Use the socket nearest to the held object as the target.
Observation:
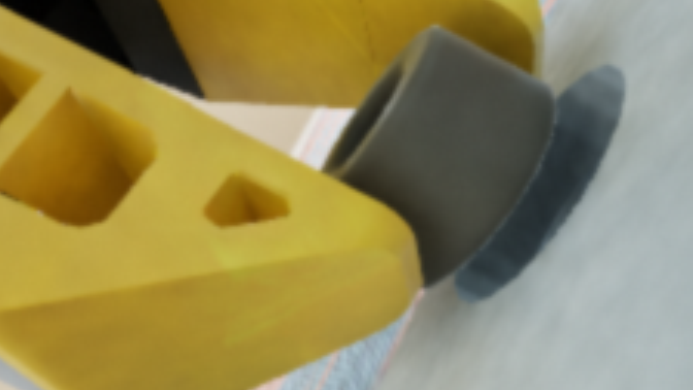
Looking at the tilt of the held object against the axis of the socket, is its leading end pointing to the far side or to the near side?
far side

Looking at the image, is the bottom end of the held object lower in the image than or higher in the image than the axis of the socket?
lower

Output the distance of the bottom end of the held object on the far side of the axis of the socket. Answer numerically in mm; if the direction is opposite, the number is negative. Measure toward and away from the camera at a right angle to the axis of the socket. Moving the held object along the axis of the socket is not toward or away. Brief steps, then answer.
Leading end at [475, 191], socket at [531, 184]
Gap along the axis ≈ 3.0 mm
Pushed straight in, it lands at [500, 206]
Its miss has a component of 13.8 px to the far side
Scale that way ≈ 2.89 px/mm
Offset = 13.8 / 2.89 = 4.8 mm
So: 4.8

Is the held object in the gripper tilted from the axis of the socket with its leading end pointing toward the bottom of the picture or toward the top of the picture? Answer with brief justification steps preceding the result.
Leading end at [475, 191]
10 mm back along its center line: [397, 139]
If it were straight, that would be at [393, 144]
The difference has a component of 6.0 px toward the top of the picture
At about 9.83 px/mm, that's 6.0 / 9.83 = 0.6 mm
Its rear end leans asin(0.6 / 10) = 3° that way, so its leading end points toward the bottom of the picture
So: down
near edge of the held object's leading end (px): [514, 218]
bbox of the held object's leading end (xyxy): [403, 87, 563, 297]
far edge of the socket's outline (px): [499, 169]
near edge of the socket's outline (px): [576, 206]
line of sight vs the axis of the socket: 73°
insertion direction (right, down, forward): [0.87, 0.50, 0.03]
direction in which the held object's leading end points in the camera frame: [0.84, 0.53, 0.11]
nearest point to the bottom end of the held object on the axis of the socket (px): [504, 169]
